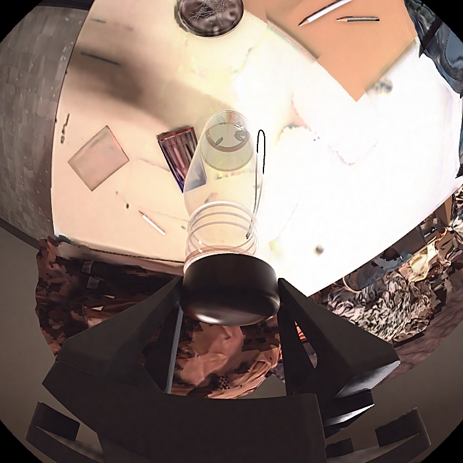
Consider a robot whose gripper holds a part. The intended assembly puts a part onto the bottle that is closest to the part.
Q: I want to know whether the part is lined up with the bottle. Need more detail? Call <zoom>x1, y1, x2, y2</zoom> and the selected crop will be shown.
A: <zoom>150, 170, 330, 350</zoom>
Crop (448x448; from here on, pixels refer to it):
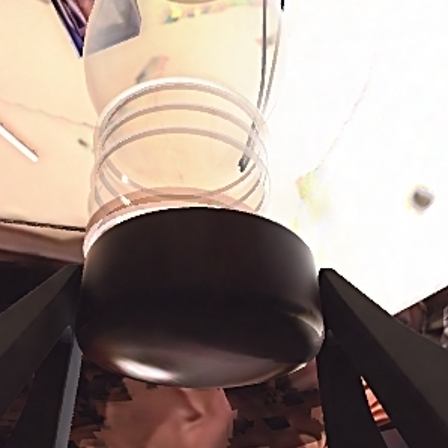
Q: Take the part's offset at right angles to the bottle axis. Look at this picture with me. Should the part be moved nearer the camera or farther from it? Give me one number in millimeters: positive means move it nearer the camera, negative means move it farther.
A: -2.8 mm
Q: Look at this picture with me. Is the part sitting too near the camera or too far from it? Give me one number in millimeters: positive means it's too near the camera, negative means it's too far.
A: +2.8 mm
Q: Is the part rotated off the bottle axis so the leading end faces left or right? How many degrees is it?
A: Right, 1°
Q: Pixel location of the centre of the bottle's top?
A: (177, 261)
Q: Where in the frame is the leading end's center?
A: (200, 274)
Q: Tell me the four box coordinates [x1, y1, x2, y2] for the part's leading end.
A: [86, 205, 315, 321]
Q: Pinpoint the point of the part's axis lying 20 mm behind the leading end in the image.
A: (199, 353)
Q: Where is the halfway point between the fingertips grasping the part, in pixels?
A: (199, 288)
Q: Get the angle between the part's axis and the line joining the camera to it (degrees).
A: 60°
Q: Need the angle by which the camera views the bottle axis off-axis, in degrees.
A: 59°
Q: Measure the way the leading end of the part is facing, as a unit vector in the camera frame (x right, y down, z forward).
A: [0.01, -0.73, 0.69]
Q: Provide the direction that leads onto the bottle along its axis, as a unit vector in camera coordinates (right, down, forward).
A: [0.00, -0.72, 0.69]
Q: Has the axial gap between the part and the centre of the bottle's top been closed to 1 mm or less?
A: No
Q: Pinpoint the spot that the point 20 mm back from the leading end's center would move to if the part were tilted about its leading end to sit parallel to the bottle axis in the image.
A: (200, 353)
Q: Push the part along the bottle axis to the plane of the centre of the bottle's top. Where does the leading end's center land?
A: (200, 255)
